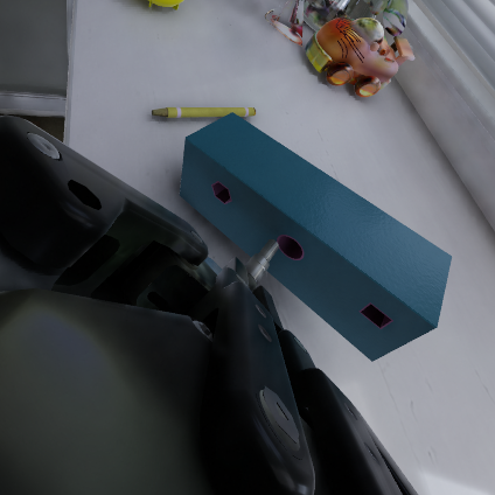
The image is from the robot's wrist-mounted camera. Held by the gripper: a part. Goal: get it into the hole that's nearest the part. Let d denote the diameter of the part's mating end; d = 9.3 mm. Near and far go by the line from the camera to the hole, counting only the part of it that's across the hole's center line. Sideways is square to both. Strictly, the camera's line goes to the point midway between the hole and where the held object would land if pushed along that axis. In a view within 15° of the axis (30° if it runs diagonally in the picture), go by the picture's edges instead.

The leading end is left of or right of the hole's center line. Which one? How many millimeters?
left, 7.0 mm

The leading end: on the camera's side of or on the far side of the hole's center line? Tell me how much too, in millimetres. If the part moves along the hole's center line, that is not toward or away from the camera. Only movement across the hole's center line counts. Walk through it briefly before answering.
Leading end at (274, 243), hole at (290, 247)
Gap along the axis ≈ 5.9 mm
Pushed straight in, it lands at (280, 235)
Its miss has a component of 2.5 px towards the camera
Scale that way ≈ 1.18 px/mm
Offset = 2.5 / 1.18 = 2.1 mm
So: camera's side, 2.1 mm

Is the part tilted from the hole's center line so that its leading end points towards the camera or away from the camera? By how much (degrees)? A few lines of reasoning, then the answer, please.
If it were straight, the part would be seen about 56° from end-on
It's seen about 60° from end-on
Its tail end leans 60 - 56 = 4° away from the camera, so its leading end points towards the camera
So: towards, 4 degrees

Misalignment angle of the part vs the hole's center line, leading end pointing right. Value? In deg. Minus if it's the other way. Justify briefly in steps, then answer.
Leading end at (274, 243)
10 mm back along its center line: (263, 258)
If it were straight, that would be at (262, 257)
The difference has a component of 1.2 px right
At about 2.22 px/mm, that's 1.2 / 2.22 = 0.5 mm
Its tail end leans asin(0.5 / 10) = 3° that way, so its leading end points left
So: -3

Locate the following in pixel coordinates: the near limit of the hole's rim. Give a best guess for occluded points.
(295, 241)
